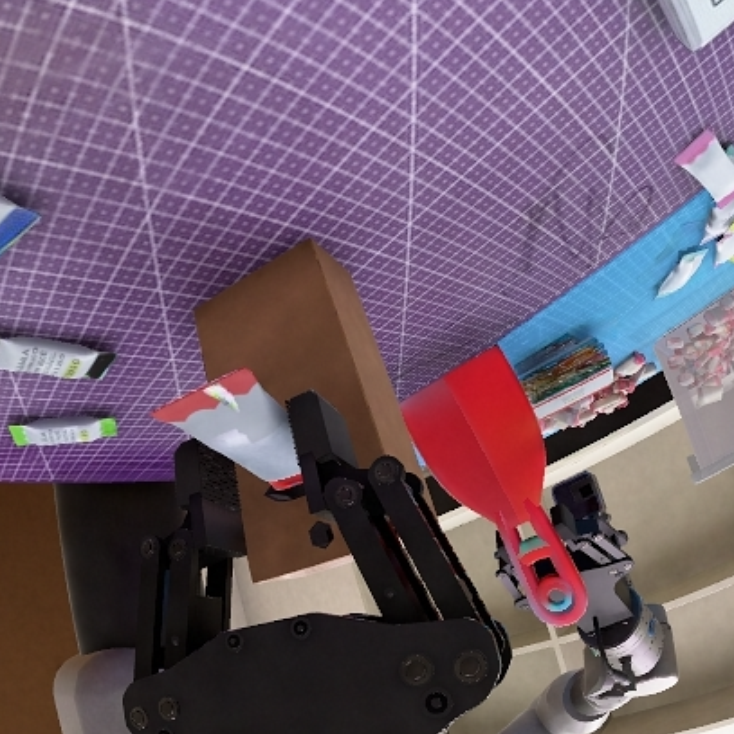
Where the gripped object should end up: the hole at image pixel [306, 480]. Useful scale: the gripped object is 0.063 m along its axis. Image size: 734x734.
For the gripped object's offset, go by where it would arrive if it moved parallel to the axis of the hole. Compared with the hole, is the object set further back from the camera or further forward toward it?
Further forward
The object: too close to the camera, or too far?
Too close
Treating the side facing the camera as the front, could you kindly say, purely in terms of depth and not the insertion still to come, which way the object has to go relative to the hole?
Toward the back
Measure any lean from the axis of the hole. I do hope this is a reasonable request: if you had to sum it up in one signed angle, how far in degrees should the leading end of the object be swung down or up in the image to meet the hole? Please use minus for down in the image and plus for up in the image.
+13.5°
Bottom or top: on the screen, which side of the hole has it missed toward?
top
